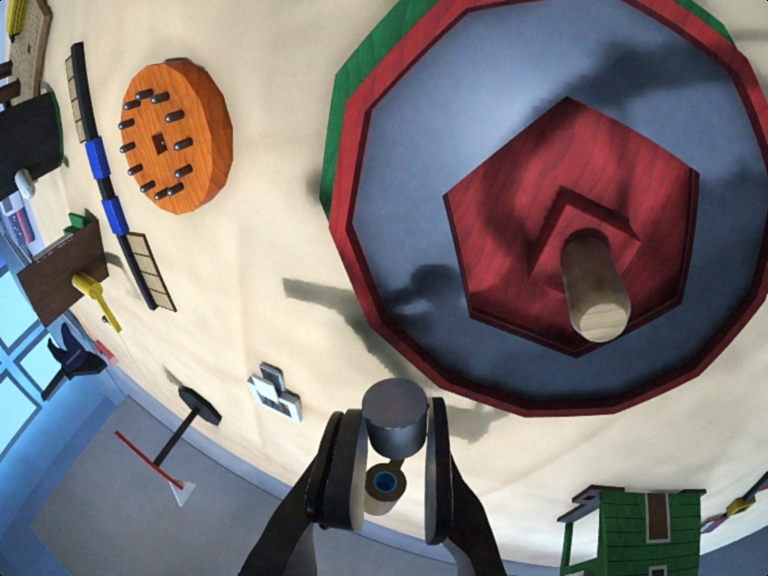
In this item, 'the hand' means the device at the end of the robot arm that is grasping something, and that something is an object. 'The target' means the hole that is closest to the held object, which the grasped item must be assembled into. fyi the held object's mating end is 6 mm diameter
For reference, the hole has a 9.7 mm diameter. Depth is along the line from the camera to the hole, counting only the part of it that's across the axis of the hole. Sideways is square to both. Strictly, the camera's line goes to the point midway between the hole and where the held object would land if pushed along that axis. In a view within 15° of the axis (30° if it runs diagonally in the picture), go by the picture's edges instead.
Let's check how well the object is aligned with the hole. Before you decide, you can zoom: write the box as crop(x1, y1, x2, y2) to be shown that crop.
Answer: crop(350, 420, 460, 530)
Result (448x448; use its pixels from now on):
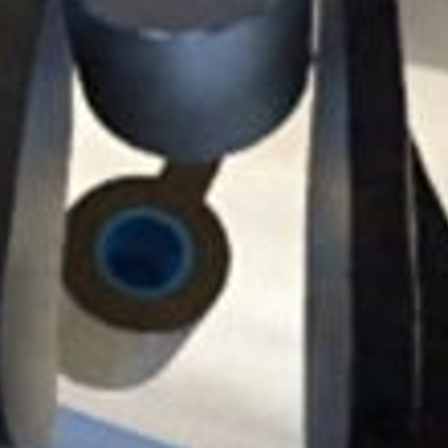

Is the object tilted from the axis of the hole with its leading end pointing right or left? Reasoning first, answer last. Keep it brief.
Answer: Leading end at (204, 152)
20 mm back along its center line: (192, 46)
If it were straight, that would be at (245, 69)
The difference has a component of 57.4 px left
At about 11.92 px/mm, that's 57.4 / 11.92 = 4.8 mm
Its tail end leans asin(4.8 / 20) = 14° that way, so its leading end points right
Final answer: right

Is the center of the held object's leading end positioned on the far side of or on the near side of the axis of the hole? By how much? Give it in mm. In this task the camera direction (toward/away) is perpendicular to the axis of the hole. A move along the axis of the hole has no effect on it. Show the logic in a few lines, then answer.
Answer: Leading end at (204, 152), hole at (144, 252)
Gap along the axis ≈ 39.4 mm
Pushed straight in, it lands at (147, 263)
Its miss has a component of 9.2 px to the near side
Scale that way ≈ 7.59 px/mm
Offset = 9.2 / 7.59 = 1.2 mm
Final answer: near side, 1.2 mm
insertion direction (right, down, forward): [-0.13, 0.76, 0.63]
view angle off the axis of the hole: 18°
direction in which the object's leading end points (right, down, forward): [0.08, 0.83, 0.54]
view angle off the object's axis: 27°
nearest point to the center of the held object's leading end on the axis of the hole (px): (200, 138)
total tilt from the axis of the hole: 14°
